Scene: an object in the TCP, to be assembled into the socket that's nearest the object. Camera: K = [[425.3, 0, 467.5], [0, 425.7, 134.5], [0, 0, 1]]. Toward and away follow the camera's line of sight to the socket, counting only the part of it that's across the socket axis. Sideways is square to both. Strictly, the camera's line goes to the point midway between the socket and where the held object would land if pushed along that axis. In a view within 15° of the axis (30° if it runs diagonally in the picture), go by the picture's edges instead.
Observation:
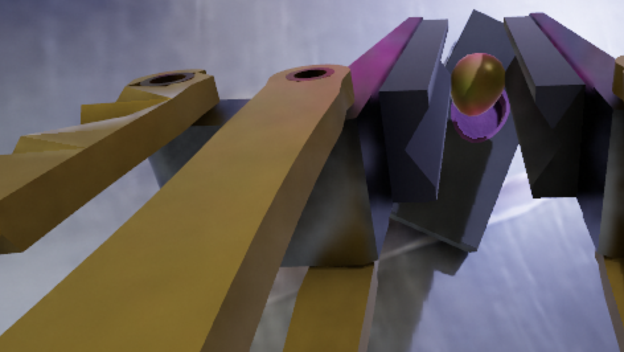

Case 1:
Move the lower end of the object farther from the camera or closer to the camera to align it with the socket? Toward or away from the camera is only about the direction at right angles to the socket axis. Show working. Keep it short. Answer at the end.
Bottom at (476, 86), socket at (480, 110)
Gap along the axis ≈ 22.2 mm
Pushed straight in, it lands at (465, 110)
Its miss has a component of 6.6 px closer to the camera
Scale that way ≈ 2.53 px/mm
Offset = 6.6 / 2.53 = 2.6 mm
=> Farther
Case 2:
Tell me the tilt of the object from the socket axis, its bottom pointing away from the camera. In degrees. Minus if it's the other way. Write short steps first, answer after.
Bottom at (476, 86)
10 mm back along its center line: (482, 78)
If it were straight, that would be at (482, 73)
The difference has a component of 4.3 px closer to the camera
At about 3.06 px/mm, that's 4.3 / 3.06 = 1.4 mm
Its rear end leans asin(1.4 / 10) = 8° that way, so its bottom points farther from the camera
=> +8
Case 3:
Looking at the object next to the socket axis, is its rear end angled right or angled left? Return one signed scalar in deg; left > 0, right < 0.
-4
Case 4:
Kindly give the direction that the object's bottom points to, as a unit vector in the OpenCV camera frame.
[-0.16, 0.13, 0.98]
